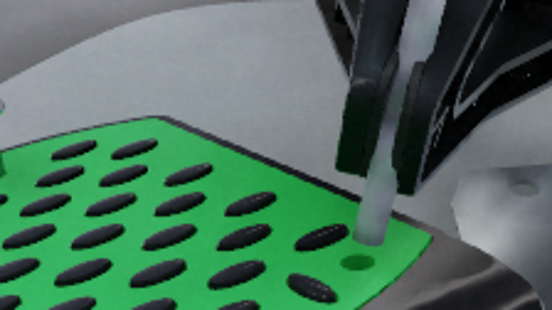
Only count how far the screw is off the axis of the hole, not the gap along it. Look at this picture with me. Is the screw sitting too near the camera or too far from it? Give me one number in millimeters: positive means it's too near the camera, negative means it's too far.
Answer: +1 mm

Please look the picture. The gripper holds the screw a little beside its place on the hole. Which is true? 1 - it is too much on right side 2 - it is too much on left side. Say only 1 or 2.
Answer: 1

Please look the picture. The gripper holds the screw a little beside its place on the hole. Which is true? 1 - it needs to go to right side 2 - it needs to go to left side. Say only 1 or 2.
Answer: 2

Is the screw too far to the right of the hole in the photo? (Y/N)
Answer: Y

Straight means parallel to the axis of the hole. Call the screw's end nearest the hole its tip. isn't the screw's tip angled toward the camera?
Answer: yes

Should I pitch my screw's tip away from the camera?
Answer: Yes.

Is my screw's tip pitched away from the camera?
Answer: No.

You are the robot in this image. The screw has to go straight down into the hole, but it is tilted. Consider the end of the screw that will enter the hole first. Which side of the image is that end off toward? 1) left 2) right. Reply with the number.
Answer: 1
